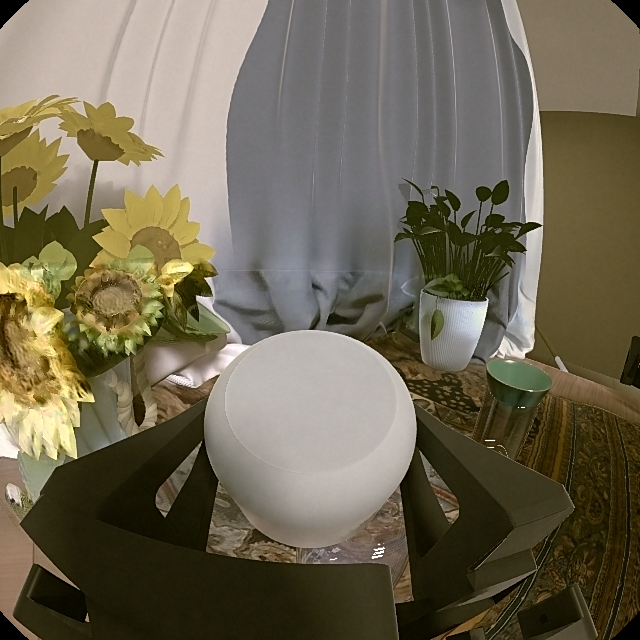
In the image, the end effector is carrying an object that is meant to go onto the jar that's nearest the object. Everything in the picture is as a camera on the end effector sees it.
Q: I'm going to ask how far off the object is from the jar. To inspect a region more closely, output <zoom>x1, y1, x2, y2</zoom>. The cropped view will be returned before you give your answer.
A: <zoom>120, 220, 510, 610</zoom>
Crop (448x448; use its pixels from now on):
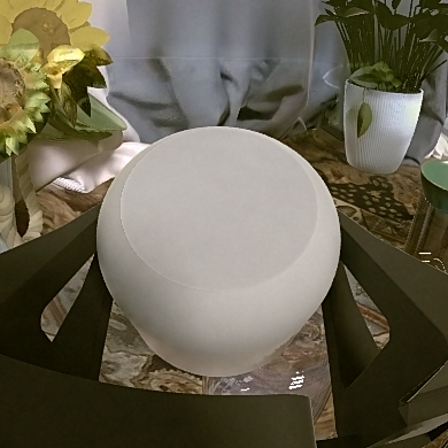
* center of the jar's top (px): (281, 322)
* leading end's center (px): (217, 290)
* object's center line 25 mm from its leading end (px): (218, 266)
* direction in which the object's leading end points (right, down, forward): [-0.03, 0.75, 0.66]
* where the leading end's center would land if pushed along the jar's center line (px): (216, 326)
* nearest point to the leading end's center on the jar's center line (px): (289, 286)
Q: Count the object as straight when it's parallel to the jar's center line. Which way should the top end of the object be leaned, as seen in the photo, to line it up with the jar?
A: Left
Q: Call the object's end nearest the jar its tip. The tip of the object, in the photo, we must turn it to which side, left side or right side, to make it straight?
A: right
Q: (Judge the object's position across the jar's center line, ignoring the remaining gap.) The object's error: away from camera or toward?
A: Toward the camera.
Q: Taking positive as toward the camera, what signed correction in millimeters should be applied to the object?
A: -6.8 mm
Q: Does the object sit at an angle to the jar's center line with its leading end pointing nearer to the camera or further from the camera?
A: further
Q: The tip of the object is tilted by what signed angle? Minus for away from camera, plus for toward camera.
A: -24.7°
